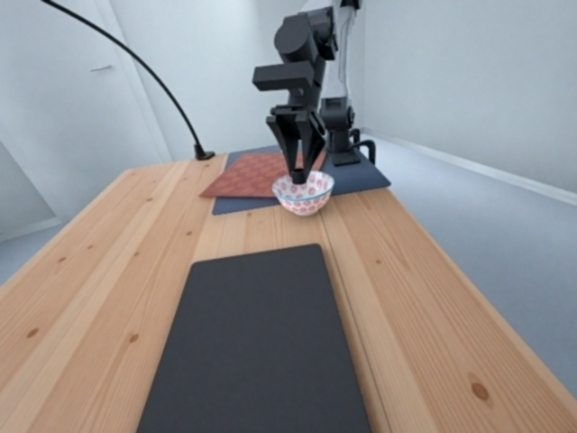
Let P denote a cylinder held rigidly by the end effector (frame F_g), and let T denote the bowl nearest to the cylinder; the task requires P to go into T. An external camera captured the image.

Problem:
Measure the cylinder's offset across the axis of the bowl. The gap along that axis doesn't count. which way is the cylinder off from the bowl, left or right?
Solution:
left

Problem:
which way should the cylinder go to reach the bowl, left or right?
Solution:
right

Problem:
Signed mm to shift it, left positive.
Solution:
-6.5 mm
